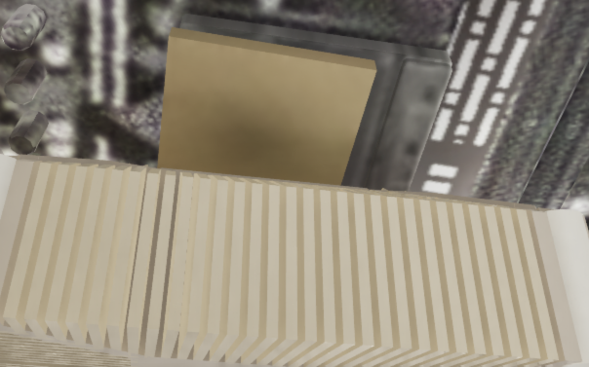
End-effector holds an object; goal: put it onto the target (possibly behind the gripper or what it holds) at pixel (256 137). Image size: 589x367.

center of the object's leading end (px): [250, 211]
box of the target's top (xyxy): [152, 35, 378, 223]
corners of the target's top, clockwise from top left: [167, 35], [378, 68], [330, 223], [152, 196]
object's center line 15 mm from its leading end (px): [247, 302]
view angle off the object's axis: 70°
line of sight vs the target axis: 39°
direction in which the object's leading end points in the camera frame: [0.05, -0.83, 0.56]
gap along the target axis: 22 mm
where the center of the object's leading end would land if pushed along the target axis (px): [255, 134]
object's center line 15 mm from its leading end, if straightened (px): [245, 282]
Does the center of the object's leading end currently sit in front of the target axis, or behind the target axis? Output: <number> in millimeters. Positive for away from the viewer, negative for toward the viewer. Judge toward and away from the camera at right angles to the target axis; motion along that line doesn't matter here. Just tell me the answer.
-1
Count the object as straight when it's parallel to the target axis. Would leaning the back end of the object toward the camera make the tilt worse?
No
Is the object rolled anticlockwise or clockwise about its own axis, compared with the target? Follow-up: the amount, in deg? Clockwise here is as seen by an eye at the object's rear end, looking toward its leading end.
1° clockwise
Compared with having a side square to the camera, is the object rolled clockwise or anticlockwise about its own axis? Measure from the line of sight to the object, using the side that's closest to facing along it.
clockwise
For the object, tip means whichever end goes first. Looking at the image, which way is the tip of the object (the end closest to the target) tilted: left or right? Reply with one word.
left
